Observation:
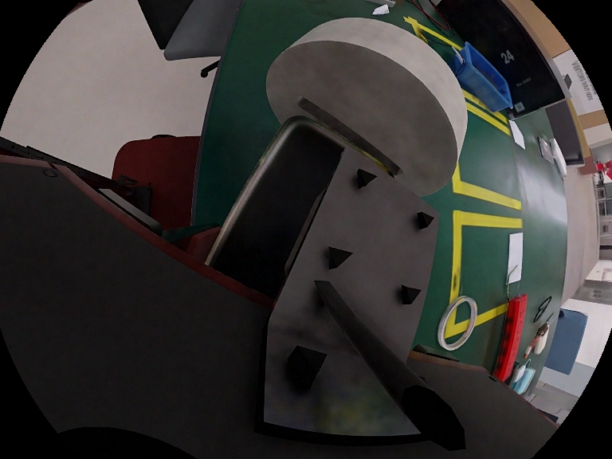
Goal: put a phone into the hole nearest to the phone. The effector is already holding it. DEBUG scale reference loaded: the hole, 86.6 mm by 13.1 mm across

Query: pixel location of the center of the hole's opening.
[351, 136]

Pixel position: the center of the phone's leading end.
[347, 143]

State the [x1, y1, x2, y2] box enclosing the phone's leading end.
[298, 112, 393, 173]

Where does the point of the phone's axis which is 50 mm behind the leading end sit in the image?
[314, 207]

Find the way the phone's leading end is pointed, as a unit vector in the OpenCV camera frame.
[0.45, -0.89, 0.13]

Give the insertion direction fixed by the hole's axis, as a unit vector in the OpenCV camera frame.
[0.53, -0.84, 0.12]

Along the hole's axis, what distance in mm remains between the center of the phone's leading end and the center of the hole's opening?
5.6 mm

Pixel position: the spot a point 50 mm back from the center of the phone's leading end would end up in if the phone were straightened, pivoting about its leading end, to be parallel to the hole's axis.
[307, 204]

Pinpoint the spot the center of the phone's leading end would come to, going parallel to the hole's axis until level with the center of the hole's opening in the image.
[351, 137]

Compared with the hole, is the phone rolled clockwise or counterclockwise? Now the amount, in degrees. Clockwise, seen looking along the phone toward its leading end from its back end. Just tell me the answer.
0°

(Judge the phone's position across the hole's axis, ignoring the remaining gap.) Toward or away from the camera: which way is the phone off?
Away from the camera

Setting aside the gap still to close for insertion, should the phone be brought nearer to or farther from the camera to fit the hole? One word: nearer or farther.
nearer

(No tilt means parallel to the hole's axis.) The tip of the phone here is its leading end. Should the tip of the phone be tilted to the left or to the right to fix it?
The tip should be tilted to the right.

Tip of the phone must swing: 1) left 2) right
2

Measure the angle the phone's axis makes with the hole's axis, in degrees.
5°
